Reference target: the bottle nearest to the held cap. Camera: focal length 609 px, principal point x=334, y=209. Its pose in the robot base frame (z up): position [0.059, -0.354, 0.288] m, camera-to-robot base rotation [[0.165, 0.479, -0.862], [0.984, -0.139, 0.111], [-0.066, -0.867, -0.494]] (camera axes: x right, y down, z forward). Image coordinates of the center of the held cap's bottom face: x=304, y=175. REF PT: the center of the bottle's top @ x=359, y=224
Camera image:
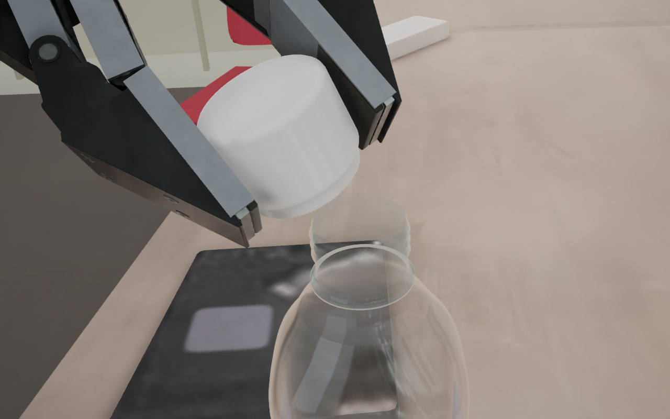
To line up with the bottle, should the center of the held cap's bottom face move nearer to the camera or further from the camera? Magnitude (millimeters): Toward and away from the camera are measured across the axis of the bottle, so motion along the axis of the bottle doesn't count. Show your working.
Bottom at x=304, y=175, bottle at x=359, y=224
Gap along the axis ≈ 18.3 mm
Pushed straight on, it lands at x=311, y=239
Its miss has a component of 11.1 px nearer to the camera
Scale that way ≈ 2.02 px/mm
Offset = 11.1 / 2.02 = 5.5 mm
=> further, 5.5 mm

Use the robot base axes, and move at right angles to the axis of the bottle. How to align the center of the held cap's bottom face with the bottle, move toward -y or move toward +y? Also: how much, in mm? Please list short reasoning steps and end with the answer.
Move to the right ≈ 12.8 mm, along [0.13, 0.99, 0.00]
Move further from the camera ≈ 5.5 mm, along [-0.99, 0.13, 0.00]
y: 12.8 × 0.99 + 5.5 × 0.13 = 13.4 mm
=> +y, 13.4 mm

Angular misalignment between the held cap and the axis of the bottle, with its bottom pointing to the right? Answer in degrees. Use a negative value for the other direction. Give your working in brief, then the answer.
Bottom at x=304, y=175
20 mm back along its center line: x=266, y=110
If it were straight, that would be at x=296, y=96
The difference has a component of 30.1 px to the left
At about 4.47 px/mm, that's 30.1 / 4.47 = 6.7 mm
Its tail end leans asin(6.7 / 20) = 20° that way, so its bottom points to the right
=> 20

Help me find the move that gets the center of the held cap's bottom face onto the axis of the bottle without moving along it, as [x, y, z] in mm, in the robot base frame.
[-3.8, 13.4, 0.0]

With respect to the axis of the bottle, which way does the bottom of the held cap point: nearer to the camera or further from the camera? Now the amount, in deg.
further, 11°

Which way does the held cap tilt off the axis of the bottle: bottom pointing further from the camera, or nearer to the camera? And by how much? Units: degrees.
further, 11°

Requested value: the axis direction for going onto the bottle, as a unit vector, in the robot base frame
[0.00, 0.00, -1.00]

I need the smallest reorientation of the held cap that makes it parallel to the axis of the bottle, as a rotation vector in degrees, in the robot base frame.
[-21, -8, 0]

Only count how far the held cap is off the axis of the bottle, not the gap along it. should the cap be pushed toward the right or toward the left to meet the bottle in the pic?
toward the right

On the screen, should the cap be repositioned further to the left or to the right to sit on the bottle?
It should be repositioned further to the right.
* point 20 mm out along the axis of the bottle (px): x=355, y=156
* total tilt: 22°
